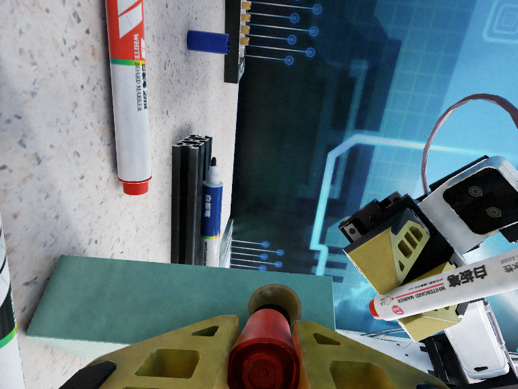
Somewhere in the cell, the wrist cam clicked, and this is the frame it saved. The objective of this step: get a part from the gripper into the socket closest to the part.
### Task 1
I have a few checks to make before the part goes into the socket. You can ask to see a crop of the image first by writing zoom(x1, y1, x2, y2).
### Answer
zoom(130, 129, 390, 389)
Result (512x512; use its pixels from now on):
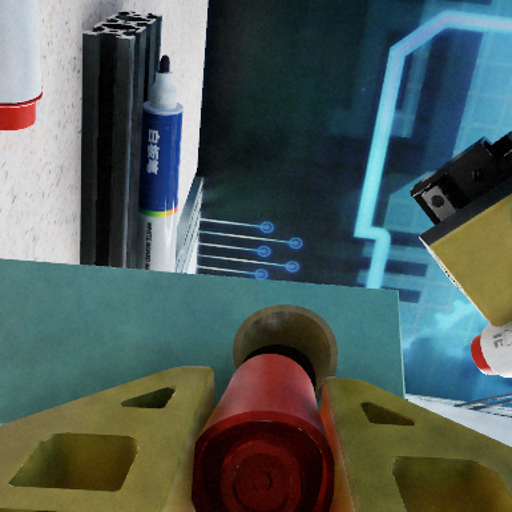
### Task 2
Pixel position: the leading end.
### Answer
[270, 398]
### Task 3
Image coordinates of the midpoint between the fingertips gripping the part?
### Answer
[263, 404]
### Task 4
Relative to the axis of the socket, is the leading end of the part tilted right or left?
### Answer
Right
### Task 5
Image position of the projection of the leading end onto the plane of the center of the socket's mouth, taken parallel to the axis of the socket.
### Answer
[269, 405]
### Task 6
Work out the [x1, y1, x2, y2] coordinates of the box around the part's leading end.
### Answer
[227, 353, 314, 445]
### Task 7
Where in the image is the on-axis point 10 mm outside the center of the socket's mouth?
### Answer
[290, 339]
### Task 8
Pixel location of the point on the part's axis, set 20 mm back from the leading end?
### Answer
[266, 436]
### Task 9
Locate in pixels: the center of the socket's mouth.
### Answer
[286, 354]
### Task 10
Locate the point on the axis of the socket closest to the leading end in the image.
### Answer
[288, 347]
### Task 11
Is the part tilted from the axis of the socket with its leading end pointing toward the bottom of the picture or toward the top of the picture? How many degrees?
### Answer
26 degrees up
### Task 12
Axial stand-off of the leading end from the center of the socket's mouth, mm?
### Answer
5 mm
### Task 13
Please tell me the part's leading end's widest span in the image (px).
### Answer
93
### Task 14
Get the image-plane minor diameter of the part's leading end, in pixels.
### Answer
87
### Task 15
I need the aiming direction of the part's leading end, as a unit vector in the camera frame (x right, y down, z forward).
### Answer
[0.05, 0.15, 0.99]
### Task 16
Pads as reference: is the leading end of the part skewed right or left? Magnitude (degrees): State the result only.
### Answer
1 degree right
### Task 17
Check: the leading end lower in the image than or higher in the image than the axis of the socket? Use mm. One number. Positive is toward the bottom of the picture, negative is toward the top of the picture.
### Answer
9
